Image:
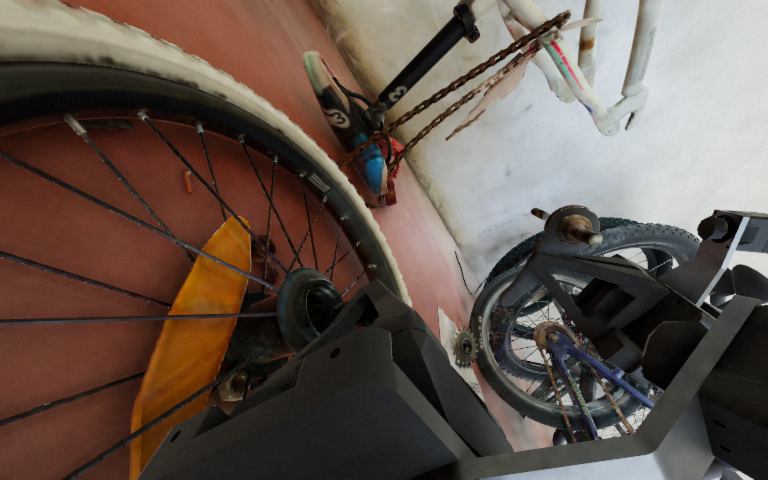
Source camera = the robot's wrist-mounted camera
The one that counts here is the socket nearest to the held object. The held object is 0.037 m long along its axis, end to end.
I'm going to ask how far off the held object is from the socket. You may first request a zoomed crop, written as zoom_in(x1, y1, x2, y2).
zoom_in(260, 270, 420, 430)
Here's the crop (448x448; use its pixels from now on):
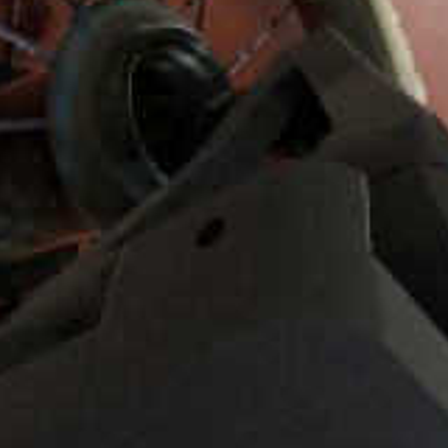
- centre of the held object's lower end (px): (228, 149)
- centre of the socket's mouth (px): (189, 106)
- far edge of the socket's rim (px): (232, 93)
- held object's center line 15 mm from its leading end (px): (279, 136)
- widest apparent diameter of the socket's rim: 160 px
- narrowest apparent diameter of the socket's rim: 100 px
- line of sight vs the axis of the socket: 52 deg
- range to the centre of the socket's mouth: 17.0 cm
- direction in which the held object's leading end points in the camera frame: [-0.79, 0.34, 0.52]
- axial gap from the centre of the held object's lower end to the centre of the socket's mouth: 0.0038 m
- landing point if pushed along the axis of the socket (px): (215, 154)

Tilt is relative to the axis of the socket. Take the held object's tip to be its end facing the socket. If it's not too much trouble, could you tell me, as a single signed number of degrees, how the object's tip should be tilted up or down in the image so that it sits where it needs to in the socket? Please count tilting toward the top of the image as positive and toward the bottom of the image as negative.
-3°

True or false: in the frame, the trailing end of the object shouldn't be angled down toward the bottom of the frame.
True

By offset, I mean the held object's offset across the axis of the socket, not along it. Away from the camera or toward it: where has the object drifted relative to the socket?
Away from it

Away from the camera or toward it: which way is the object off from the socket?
away

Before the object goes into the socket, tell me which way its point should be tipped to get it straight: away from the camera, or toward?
Toward

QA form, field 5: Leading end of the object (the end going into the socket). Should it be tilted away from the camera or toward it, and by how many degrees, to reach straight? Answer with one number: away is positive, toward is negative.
-9°

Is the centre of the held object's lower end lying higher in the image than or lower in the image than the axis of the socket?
lower
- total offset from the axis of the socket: 0.0122 m
